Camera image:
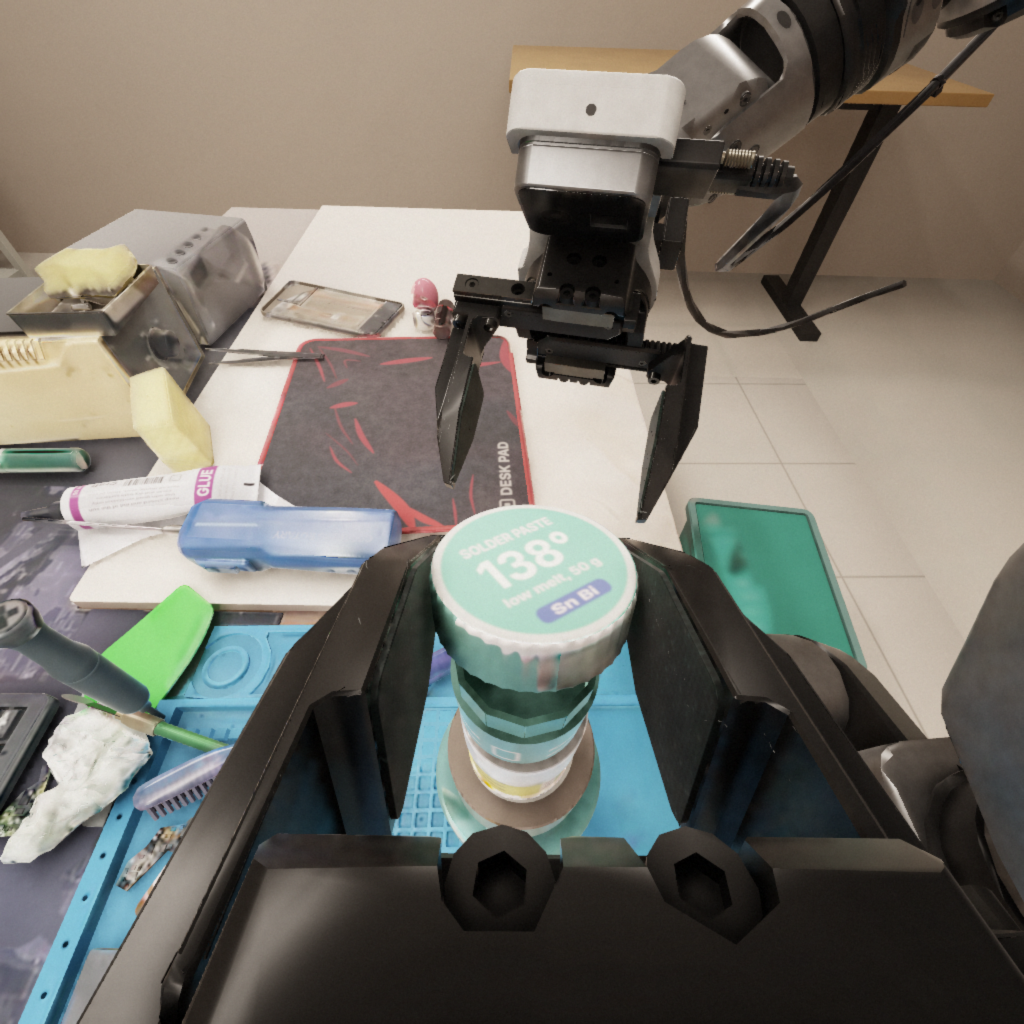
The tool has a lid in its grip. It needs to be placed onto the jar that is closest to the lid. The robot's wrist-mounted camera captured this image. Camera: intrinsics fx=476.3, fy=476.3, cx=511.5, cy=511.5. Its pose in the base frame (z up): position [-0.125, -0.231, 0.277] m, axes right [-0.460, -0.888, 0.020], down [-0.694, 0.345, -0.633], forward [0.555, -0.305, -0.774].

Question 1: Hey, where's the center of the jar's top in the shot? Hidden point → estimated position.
[526, 648]

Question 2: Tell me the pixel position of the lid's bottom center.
[530, 608]

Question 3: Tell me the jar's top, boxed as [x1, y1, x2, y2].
[452, 583, 600, 726]

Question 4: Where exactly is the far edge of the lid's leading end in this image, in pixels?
[537, 546]

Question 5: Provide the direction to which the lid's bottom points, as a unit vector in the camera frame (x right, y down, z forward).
[-0.03, 0.81, 0.58]

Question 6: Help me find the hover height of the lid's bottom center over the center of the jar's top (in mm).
15.3

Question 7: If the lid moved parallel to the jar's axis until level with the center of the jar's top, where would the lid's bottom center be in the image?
[527, 641]

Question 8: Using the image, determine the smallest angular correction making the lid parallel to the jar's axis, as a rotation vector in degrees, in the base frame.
[-7, -13, 0]

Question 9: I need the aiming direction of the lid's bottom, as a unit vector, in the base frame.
[-0.23, 0.13, -0.96]

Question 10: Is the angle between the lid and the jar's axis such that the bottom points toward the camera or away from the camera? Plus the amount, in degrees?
15.2 degrees toward

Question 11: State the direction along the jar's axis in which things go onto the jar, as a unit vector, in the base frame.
[0.00, 0.00, -1.00]

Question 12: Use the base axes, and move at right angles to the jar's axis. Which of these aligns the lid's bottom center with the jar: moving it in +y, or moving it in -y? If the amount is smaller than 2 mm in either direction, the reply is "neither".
neither

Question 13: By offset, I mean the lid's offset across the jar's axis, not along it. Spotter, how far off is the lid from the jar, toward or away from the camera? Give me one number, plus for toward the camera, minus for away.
-1.7 mm

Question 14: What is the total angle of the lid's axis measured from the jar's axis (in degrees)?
15.2
